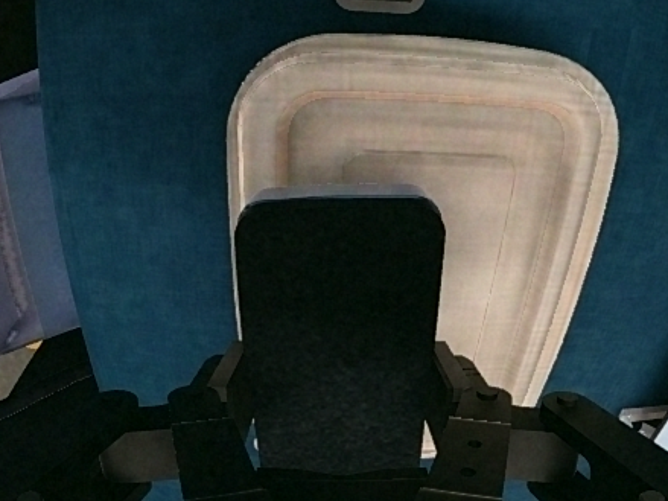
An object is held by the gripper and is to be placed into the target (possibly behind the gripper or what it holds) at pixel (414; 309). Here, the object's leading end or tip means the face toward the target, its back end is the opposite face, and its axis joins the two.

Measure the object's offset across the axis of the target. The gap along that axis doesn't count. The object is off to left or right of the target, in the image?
Left
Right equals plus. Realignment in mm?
27.5 mm
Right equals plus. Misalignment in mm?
-27.5 mm
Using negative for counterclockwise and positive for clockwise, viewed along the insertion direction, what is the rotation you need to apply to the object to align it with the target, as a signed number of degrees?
+2°
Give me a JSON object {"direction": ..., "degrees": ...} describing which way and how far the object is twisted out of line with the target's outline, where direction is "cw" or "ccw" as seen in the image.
{"direction": "ccw", "degrees": 2}
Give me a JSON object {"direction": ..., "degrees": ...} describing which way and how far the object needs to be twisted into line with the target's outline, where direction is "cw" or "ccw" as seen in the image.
{"direction": "cw", "degrees": 2}
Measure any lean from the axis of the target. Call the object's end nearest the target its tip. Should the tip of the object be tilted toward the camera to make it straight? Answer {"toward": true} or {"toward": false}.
{"toward": true}
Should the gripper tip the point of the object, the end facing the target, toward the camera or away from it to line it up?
Toward the camera
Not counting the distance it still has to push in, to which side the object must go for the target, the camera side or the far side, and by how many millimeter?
To the camera side, 2.6 mm.
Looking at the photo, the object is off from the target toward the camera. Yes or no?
No
